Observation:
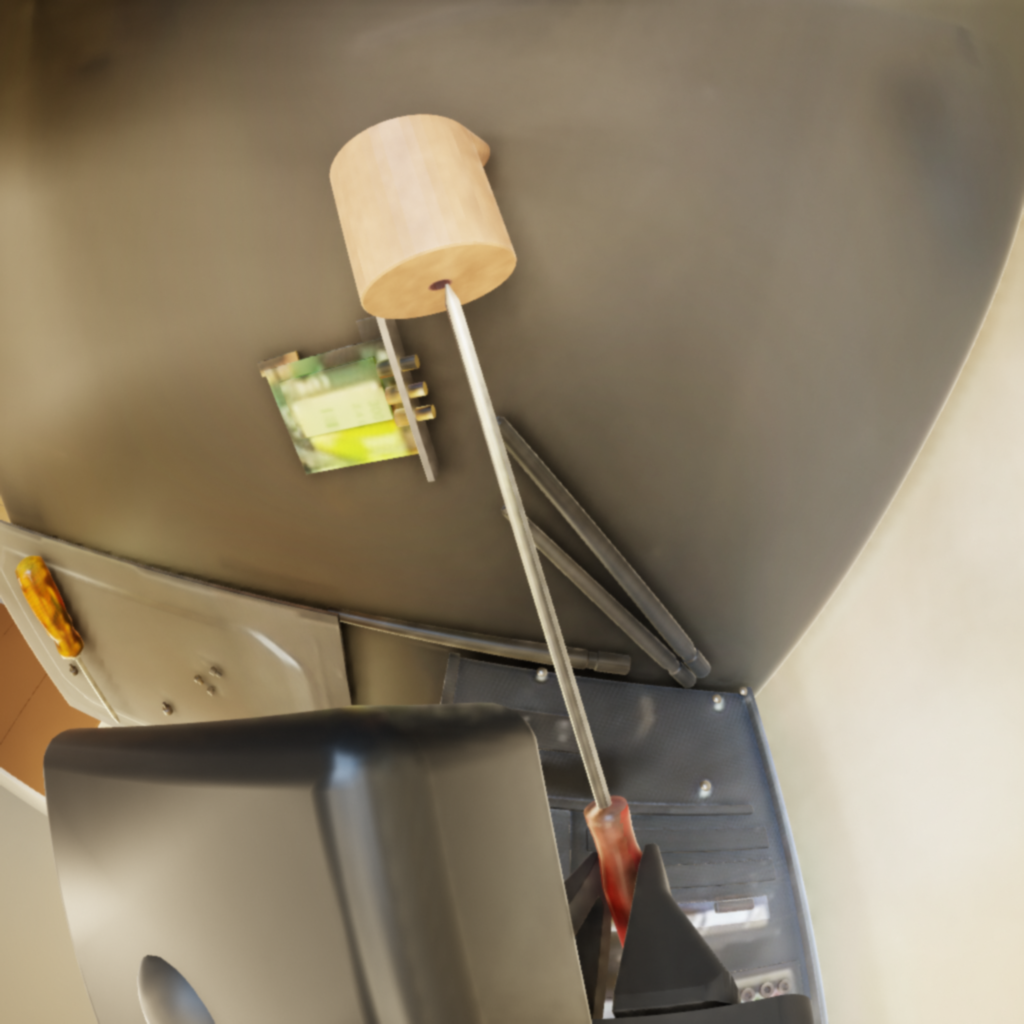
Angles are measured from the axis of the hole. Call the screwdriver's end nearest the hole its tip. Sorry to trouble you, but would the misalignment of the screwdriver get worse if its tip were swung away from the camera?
Yes

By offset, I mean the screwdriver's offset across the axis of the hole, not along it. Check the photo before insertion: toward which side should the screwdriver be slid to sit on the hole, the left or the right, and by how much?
The left, 2 mm
